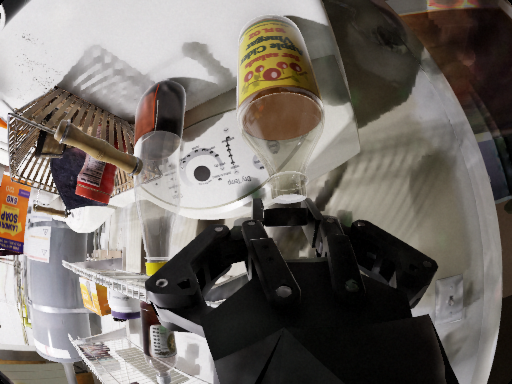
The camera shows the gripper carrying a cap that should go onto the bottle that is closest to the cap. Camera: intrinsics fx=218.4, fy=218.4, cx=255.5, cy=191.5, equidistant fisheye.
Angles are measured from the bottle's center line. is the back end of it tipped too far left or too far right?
left

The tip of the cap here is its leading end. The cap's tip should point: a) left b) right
a

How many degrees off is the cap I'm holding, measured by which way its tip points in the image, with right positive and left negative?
3°

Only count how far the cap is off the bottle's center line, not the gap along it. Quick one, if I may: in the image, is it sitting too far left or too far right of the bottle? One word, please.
left

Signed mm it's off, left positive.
3.1 mm

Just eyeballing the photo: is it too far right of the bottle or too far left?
It's too far left.

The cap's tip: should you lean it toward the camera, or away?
away

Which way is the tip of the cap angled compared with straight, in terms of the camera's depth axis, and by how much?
Toward the camera, 7°

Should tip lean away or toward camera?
away
